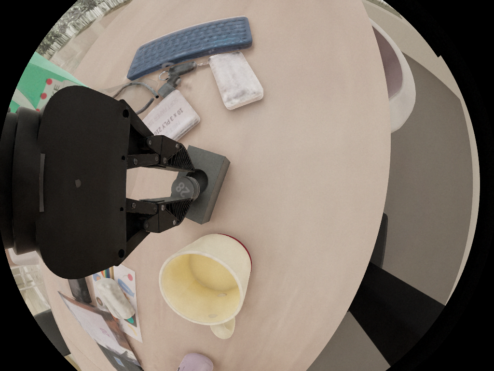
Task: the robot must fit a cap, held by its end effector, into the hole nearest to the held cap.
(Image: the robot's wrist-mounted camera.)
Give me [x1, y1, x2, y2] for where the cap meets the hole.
[150, 140, 250, 240]
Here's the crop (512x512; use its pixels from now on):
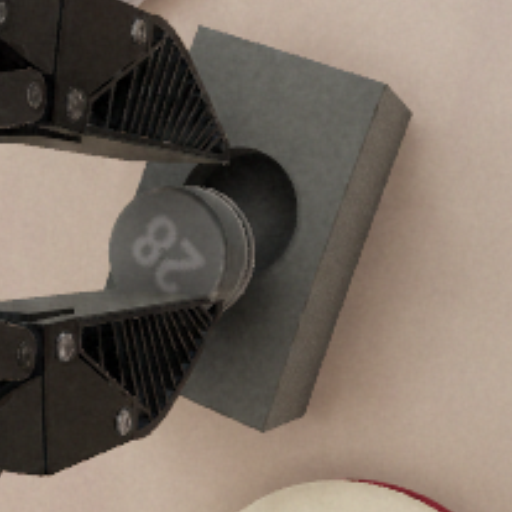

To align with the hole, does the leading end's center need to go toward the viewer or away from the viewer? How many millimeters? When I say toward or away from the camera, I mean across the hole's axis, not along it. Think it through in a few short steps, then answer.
Leading end at (195, 252), hole at (235, 212)
Gap along the axis ≈ 9.9 mm
Pushed straight in, it lands at (211, 254)
Its miss has a component of 15.2 px away from the viewer
Scale that way ≈ 3.72 px/mm
Offset = 15.2 / 3.72 = 4.1 mm
Final answer: Toward, 4.1 mm

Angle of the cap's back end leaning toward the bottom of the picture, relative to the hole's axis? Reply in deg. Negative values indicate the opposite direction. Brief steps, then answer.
Leading end at (195, 252)
10 mm back along its center line: (177, 253)
If it were straight, that would be at (177, 249)
The difference has a component of 3.1 px toward the bottom of the picture
At about 4.47 px/mm, that's 3.1 / 4.47 = 0.7 mm
Its back end leans asin(0.7 / 10) = 4° that way, so its leading end points toward the top of the picture
Final answer: 4

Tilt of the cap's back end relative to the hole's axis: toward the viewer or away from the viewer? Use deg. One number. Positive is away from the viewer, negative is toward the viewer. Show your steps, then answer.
If it were straight, the cap would be seen about 25° from end-on
It's seen about 24° from end-on
Its back end leans 25 - 24 = 1° toward the viewer, so its leading end points away from the viewer
Final answer: -1

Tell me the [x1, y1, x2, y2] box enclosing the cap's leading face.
[138, 187, 255, 317]

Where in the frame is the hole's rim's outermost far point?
(177, 201)

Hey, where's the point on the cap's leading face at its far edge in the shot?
(138, 240)

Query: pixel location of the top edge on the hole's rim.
(248, 147)

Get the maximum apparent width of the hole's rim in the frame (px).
133 px

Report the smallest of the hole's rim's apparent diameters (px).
120 px
